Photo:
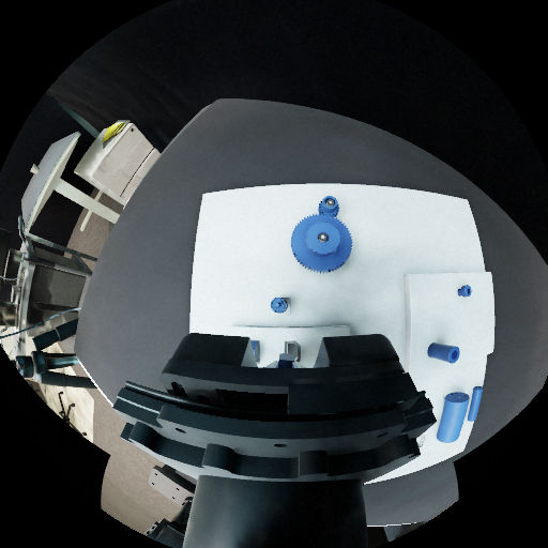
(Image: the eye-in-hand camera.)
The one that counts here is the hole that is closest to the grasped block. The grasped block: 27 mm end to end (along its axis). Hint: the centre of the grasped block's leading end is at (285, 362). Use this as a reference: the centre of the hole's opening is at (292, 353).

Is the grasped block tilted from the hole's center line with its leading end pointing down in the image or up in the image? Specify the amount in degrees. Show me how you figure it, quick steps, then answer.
Leading end at (285, 362)
10 mm back along its center line: (285, 365)
If it were straight, that would be at (284, 365)
The difference has a component of 0.7 px down in the image
At about 1.12 px/mm, that's 0.7 / 1.12 = 0.6 mm
Its tail end leans asin(0.6 / 10) = 3° that way, so its leading end points up in the image
Final answer: 3° up
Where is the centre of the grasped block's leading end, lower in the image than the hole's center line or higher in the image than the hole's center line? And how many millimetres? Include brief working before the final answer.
Leading end at (285, 362), hole at (292, 353)
Gap along the axis ≈ 11.9 mm
Pushed straight in, it lands at (286, 359)
Its miss has a component of 6.1 px down in the image
Scale that way ≈ 1.01 px/mm
Offset = 6.1 / 1.01 = 6.0 mm
Final answer: 6.0 mm lower
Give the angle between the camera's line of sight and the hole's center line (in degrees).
12
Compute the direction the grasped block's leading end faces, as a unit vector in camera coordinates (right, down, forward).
[0.06, 0.12, 0.99]
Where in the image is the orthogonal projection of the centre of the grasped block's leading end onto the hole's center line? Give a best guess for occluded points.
(291, 355)
